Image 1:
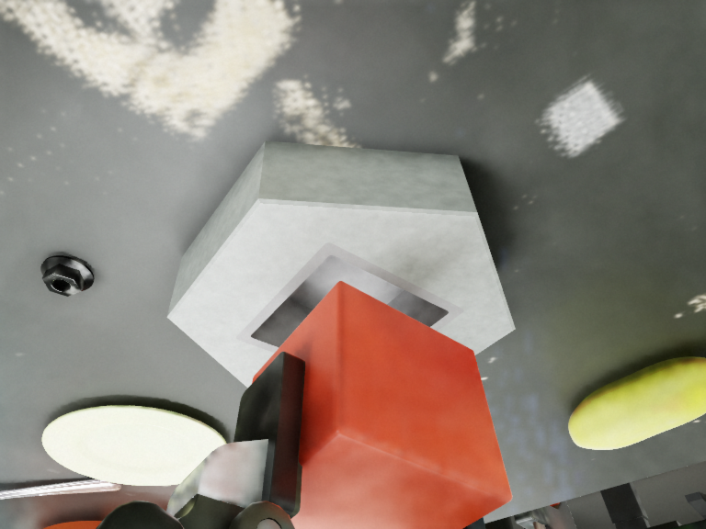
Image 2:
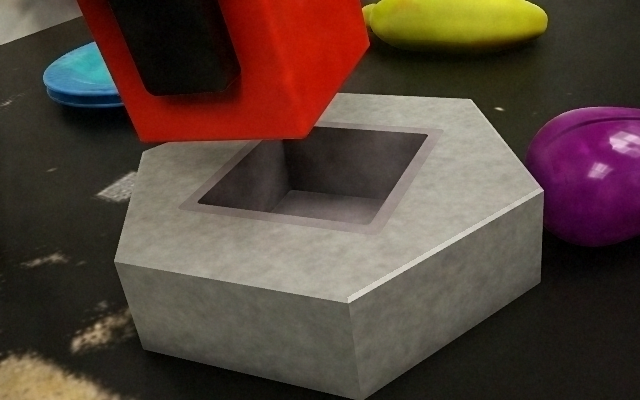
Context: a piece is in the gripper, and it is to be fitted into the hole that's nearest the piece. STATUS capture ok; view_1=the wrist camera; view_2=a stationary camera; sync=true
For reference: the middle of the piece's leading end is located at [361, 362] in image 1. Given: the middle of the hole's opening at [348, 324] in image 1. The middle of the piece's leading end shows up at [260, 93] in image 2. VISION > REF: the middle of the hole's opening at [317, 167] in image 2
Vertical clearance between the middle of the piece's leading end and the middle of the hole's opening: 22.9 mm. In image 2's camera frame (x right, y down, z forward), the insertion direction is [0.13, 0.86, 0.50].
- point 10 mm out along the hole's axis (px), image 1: [350, 349]
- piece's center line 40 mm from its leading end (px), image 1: [366, 496]
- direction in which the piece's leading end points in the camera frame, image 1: [-0.01, -0.62, 0.79]
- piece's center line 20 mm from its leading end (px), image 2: [235, 20]
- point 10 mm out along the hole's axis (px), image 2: [312, 133]
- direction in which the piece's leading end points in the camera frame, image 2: [0.25, 0.80, 0.54]
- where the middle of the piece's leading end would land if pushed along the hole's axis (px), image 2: [274, 171]
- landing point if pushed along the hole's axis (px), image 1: [356, 302]
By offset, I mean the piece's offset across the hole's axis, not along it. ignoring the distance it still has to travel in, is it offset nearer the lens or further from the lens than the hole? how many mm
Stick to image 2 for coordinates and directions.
further from the lens, 1 mm
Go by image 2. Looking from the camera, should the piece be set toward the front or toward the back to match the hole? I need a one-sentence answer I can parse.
It should be set toward the front.
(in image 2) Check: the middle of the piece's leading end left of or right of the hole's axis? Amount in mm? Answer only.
left, 12 mm
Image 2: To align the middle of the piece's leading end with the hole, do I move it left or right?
right
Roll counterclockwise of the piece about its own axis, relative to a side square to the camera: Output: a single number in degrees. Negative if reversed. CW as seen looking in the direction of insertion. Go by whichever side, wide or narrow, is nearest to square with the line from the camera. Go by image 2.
-34
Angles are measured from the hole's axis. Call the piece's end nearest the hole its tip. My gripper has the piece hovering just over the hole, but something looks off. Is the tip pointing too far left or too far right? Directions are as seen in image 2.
Too far right.
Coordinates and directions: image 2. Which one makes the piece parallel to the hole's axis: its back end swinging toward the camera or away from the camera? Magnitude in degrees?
away, 3 deg
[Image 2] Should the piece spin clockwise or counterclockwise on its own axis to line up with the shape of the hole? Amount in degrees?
clockwise, 1 deg
